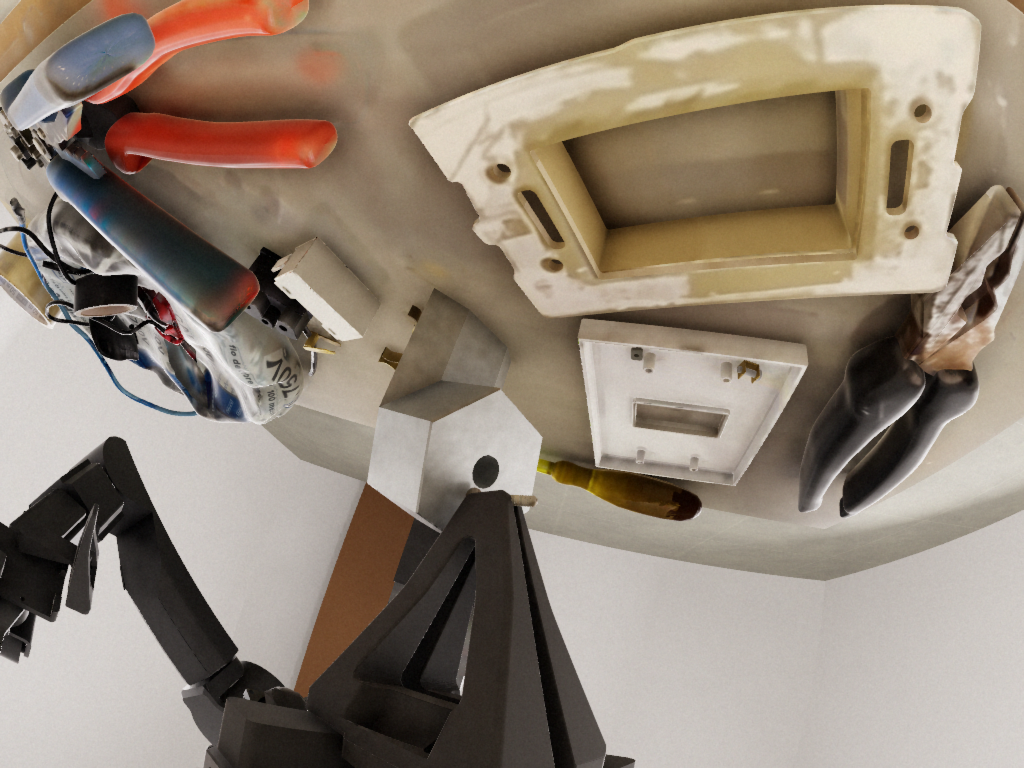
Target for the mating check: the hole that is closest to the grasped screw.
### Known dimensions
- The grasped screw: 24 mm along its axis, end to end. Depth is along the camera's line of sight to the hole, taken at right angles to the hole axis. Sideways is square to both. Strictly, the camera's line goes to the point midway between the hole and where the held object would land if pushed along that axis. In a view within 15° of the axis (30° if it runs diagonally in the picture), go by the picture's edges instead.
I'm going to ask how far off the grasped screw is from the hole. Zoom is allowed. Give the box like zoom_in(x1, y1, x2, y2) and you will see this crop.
zoom_in(390, 440, 540, 590)
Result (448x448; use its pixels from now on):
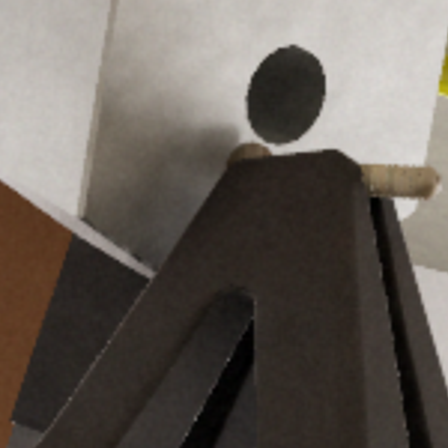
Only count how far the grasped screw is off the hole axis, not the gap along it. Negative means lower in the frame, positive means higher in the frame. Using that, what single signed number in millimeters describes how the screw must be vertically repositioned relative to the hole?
+9.0 mm
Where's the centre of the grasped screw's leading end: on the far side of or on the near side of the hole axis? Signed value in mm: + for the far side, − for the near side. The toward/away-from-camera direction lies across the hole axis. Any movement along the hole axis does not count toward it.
-2.7
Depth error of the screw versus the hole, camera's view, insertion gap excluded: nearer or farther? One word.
nearer
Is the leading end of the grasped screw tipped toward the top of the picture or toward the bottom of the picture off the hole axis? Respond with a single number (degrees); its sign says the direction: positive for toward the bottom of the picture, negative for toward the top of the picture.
14
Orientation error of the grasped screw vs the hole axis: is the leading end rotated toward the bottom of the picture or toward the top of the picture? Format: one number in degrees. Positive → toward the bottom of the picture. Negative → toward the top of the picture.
14
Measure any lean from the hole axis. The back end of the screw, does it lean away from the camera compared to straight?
Yes
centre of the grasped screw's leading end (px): [241, 172]
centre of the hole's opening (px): [286, 95]
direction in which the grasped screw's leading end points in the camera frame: [-0.77, 0.12, 0.62]
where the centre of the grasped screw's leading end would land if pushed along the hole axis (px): [236, 169]
